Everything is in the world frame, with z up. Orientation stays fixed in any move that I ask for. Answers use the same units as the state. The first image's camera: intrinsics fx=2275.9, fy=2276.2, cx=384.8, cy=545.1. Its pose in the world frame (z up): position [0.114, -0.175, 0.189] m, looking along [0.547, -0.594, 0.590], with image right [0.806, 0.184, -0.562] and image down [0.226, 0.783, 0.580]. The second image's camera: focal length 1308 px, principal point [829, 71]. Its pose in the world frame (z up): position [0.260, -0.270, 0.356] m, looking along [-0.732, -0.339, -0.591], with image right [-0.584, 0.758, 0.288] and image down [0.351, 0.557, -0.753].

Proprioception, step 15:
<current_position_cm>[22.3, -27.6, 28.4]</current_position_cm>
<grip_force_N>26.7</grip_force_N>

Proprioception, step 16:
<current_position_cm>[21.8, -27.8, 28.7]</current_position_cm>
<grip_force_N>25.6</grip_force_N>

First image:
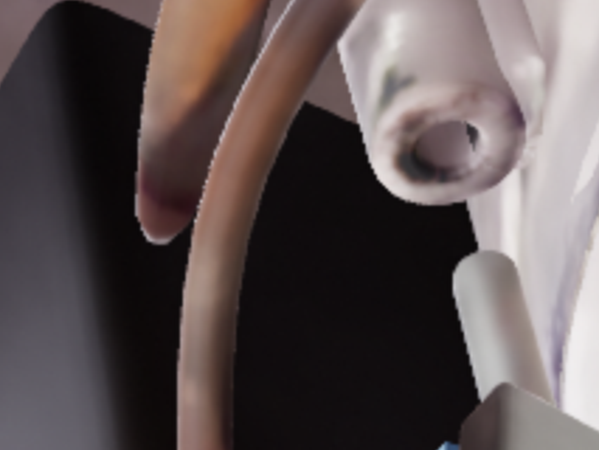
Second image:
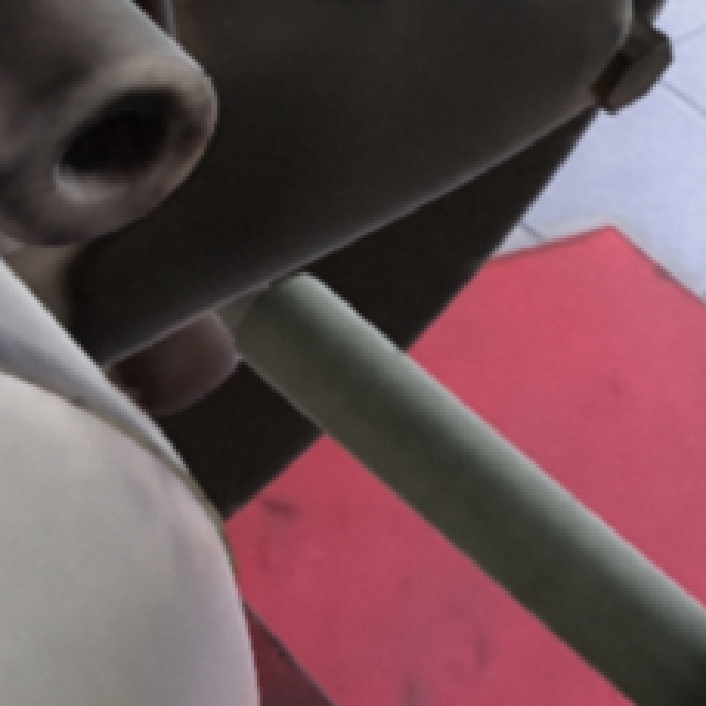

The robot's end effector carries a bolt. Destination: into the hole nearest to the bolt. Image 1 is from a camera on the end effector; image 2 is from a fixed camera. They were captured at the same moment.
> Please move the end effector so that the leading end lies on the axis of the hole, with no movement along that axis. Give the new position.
[21.8, -27.8, 28.7]
